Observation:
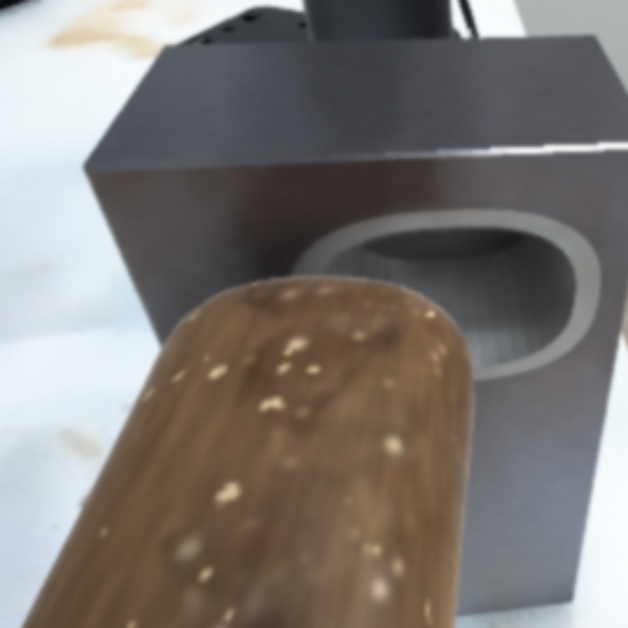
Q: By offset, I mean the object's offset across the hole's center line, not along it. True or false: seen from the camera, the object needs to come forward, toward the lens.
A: False
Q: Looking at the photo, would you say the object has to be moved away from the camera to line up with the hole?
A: Yes
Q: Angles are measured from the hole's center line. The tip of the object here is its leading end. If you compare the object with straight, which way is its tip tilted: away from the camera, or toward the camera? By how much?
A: Away from the camera, 5 degrees
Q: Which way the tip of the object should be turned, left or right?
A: It should be turned to the left.
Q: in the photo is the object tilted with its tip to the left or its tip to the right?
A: right
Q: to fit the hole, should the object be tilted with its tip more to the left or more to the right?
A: left
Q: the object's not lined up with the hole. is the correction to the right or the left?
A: to the right
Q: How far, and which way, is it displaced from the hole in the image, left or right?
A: 13 mm left
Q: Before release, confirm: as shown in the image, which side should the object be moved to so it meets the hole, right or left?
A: Right
